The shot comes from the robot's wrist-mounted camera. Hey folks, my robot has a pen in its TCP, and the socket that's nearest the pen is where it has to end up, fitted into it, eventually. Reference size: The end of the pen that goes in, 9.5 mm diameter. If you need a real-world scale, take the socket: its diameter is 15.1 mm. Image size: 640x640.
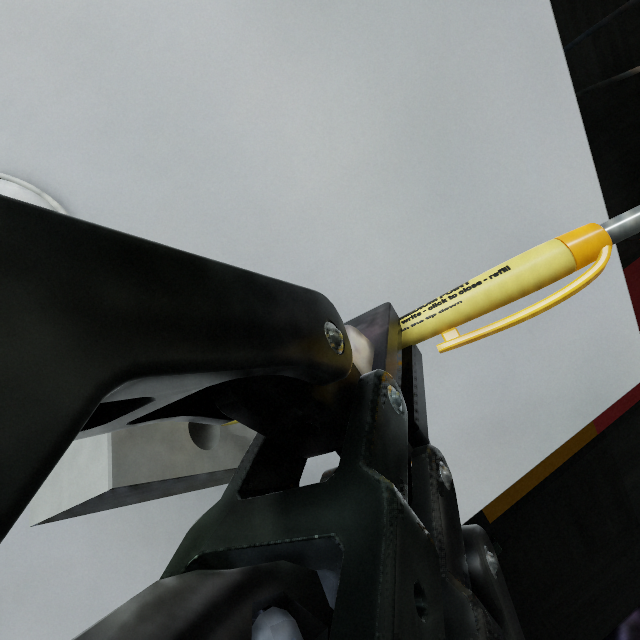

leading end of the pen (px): (221, 420)
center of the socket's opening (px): (204, 429)
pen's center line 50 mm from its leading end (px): (335, 366)
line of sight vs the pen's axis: 49.4°
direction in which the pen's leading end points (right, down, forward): [-0.83, 0.46, 0.32]
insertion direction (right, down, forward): [-0.84, 0.46, 0.30]
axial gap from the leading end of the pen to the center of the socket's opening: 4.8 mm
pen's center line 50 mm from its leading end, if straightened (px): (335, 365)
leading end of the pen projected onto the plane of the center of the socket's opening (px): (212, 425)
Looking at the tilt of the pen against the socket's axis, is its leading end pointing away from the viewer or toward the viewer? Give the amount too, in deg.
away, 0.9°
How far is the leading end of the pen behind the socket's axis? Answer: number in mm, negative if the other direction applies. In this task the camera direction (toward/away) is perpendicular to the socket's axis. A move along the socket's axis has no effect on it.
4.3
